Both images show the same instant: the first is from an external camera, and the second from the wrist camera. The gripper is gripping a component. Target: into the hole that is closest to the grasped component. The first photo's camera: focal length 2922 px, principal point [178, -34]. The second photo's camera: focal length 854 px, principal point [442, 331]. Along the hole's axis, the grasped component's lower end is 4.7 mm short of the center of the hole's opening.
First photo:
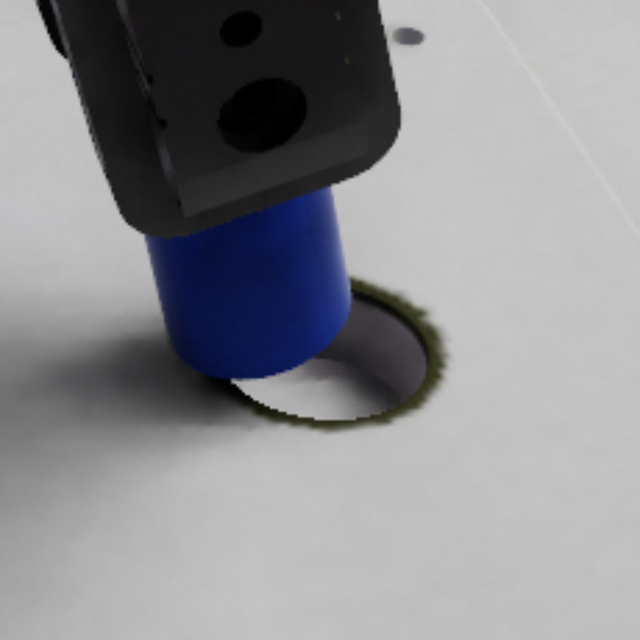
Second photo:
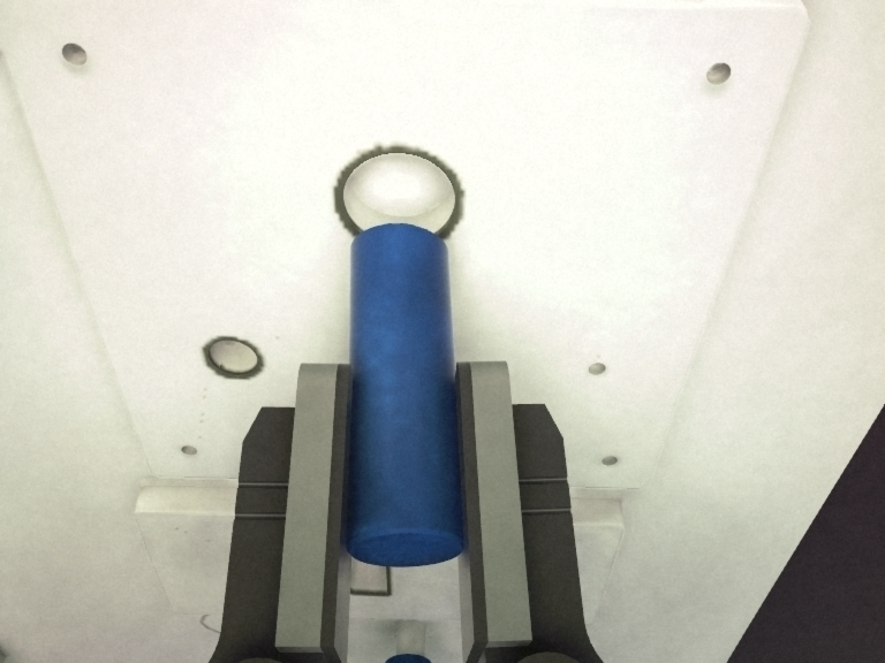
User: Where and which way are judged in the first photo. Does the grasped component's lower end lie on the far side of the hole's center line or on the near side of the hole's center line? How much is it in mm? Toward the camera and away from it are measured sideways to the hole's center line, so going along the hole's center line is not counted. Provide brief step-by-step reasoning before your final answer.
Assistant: The first photo: leading end at [260, 315], hole at [321, 348]
The second photo: leading end at [399, 249], hole at [398, 202]
Let g be the gap along the axis, d the offset away from the first photo's camera, and s the offset to the right in the first photo
s ≈ -5.4 mm
In the first photo it looks 2.2 mm out along the axis: 0.78 g + 0.62 d + 0.01 s = 2.2
In the second photo it looks 0.7 mm across the axis (right is positive): -0.96 d + 0.29 s = 0.7
Solving: g = 4.8 mm, d = -2.4 mm
Answer: near side, 2.4 mm

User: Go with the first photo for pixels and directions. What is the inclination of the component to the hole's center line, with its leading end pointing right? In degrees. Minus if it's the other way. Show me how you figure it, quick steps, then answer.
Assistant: Leading end at [260, 315]
10 mm back along its center line: [241, 229]
If it were straight, that would be at [268, 218]
The difference has a component of 25.5 px left
At about 12.34 px/mm, that's 25.5 / 12.34 = 2.1 mm
Its tail end leans asin(2.1 / 10) = 12° that way, so its leading end points right
Answer: 12

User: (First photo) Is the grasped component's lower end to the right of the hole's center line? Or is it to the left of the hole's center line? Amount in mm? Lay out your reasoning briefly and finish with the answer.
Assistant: Leading end at [260, 315], hole at [321, 348]
Gap along the axis ≈ 4.7 mm
Pushed straight in, it lands at [256, 360]
Its miss has a component of 64.3 px left
Scale that way ≈ 11.9 px/mm
Offset = 64.3 / 11.9 = 5.4 mm
Answer: left, 5.4 mm

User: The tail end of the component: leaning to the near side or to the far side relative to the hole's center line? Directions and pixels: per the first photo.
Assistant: near side

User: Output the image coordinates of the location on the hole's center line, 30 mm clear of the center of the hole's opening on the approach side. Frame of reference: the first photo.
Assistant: [352, 51]

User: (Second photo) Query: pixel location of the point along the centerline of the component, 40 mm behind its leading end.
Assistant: [404, 486]

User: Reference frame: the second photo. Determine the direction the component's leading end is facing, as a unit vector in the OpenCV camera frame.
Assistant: [-0.04, -0.86, 0.52]

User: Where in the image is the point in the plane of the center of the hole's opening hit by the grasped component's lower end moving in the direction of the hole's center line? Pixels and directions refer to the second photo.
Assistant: [401, 231]
